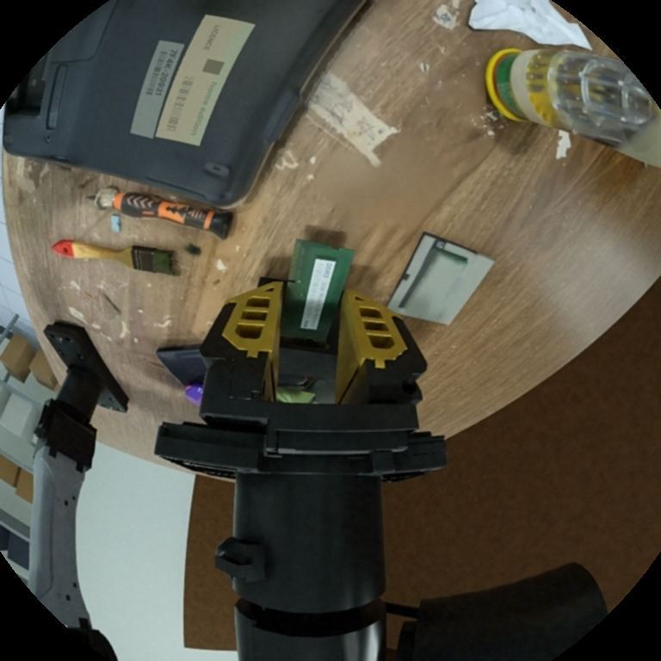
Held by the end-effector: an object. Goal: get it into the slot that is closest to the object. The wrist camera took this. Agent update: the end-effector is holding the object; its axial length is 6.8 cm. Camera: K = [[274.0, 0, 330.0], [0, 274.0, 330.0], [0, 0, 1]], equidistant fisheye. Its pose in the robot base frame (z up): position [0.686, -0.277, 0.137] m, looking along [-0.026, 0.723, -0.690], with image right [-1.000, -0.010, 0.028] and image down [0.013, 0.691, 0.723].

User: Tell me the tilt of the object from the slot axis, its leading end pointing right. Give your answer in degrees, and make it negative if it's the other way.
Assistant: 1
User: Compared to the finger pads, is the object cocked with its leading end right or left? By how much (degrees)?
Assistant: left, 5°
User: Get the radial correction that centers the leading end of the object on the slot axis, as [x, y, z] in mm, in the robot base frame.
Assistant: [0.2, -0.1, 1.7]
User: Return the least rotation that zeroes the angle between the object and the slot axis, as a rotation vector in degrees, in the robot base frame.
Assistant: [-2, 1, -1]
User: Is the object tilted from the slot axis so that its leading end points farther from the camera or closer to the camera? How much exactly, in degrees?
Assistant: closer, 2°
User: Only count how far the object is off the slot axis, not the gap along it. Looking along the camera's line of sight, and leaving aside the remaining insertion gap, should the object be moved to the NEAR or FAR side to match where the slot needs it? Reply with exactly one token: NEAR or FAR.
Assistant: NEAR
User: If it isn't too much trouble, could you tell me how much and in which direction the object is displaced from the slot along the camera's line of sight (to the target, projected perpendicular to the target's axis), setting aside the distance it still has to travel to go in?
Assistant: 1.7 mm away from the camera
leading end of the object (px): [302, 338]
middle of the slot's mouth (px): [301, 342]
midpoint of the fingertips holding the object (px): [312, 293]
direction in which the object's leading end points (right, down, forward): [-0.24, 0.70, 0.67]
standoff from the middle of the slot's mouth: 2.0 mm
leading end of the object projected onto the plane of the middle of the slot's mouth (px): [301, 340]
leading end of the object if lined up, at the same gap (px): [301, 340]
